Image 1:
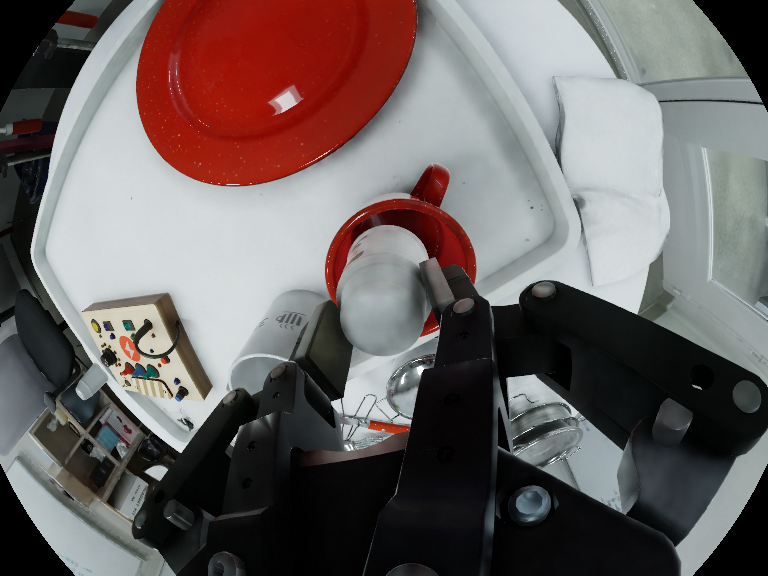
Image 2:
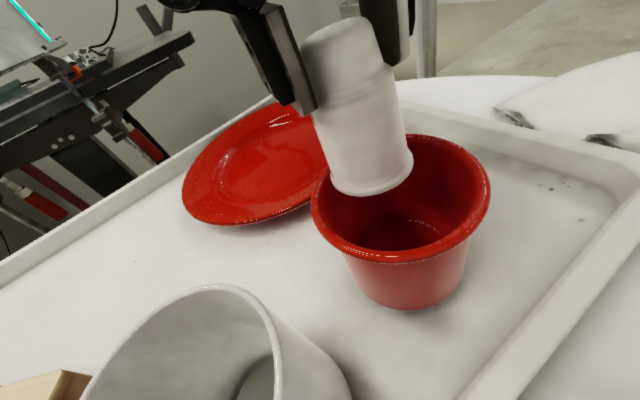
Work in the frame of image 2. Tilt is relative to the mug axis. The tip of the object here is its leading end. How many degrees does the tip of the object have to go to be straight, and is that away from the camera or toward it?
4°, away from the camera

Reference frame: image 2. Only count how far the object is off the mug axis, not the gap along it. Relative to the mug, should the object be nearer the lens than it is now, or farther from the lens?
Nearer

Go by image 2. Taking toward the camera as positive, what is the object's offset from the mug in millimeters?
-9.7 mm

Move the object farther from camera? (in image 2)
No

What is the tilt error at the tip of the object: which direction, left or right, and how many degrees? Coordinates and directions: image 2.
Right, 2°

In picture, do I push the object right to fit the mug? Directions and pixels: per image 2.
Yes
